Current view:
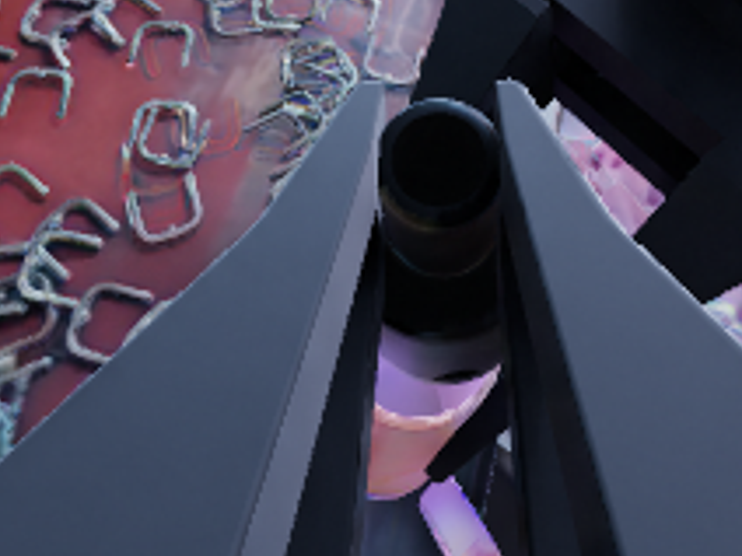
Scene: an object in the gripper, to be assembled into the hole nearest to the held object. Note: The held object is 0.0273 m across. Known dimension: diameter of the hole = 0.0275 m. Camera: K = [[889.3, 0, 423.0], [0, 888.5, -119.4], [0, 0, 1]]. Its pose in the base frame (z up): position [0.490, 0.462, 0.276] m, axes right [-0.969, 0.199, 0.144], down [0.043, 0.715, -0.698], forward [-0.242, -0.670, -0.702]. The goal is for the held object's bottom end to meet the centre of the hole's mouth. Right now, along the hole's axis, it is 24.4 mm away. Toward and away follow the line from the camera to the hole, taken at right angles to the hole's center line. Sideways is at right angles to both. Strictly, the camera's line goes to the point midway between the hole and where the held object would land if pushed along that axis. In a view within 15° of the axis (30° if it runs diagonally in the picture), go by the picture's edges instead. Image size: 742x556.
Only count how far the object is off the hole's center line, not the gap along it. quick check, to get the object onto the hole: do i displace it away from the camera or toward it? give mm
away from the camera, 1.5 mm
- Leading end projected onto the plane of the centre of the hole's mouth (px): (421, 339)
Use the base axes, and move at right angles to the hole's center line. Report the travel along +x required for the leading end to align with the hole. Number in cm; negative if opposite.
0.03
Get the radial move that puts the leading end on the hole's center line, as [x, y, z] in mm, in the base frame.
[0.3, -2.1, 0.0]
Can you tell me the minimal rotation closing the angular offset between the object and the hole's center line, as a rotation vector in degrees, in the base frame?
[4, -11, 0]
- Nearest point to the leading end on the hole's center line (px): (439, 273)
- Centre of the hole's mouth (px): (417, 327)
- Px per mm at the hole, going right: 5.8
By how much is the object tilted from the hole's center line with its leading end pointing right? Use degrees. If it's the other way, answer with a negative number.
6
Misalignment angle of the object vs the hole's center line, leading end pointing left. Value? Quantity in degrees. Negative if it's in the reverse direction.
-6
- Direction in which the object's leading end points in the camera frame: [0.03, 0.62, 0.78]
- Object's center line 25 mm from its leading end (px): (442, 236)
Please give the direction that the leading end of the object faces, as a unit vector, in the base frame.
[-0.19, -0.08, -0.98]
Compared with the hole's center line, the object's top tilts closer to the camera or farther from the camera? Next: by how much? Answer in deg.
10° closer
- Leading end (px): (444, 286)
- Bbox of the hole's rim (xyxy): [338, 248, 494, 415]
